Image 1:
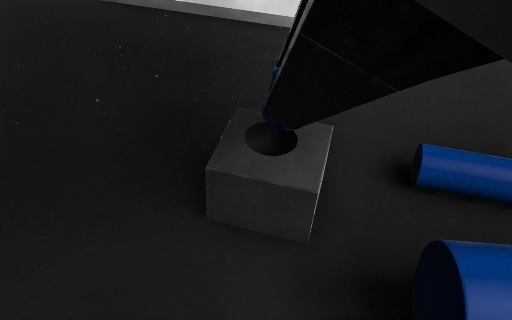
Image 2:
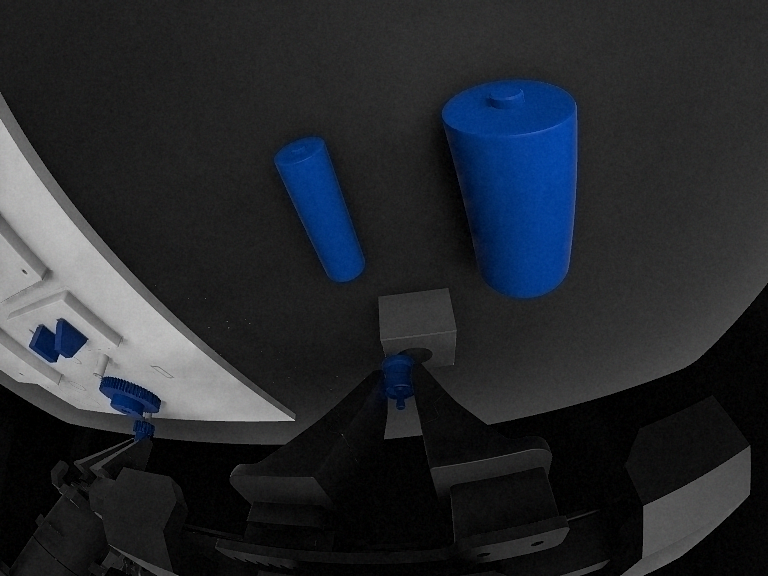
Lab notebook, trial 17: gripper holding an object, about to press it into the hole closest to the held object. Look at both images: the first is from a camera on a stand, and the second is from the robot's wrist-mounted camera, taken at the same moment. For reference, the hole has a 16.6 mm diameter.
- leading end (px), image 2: (398, 363)
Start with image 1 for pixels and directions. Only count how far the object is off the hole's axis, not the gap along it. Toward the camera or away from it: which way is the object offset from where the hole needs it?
Away
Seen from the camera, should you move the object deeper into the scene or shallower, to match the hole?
Shallower
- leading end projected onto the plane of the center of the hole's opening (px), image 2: (397, 356)
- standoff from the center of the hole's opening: 3.6 mm
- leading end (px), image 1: (283, 116)
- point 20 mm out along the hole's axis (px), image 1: (276, 83)
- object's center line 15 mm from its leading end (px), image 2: (400, 392)
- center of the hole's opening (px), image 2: (414, 356)
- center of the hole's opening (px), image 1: (271, 138)
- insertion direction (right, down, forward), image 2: [-0.04, -0.78, 0.63]
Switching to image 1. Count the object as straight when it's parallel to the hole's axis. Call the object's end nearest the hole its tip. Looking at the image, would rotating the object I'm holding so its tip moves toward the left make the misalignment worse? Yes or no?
Yes
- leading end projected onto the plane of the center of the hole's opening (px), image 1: (282, 125)
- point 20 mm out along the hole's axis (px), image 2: (418, 397)
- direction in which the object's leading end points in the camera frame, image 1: [-0.18, 0.71, 0.68]
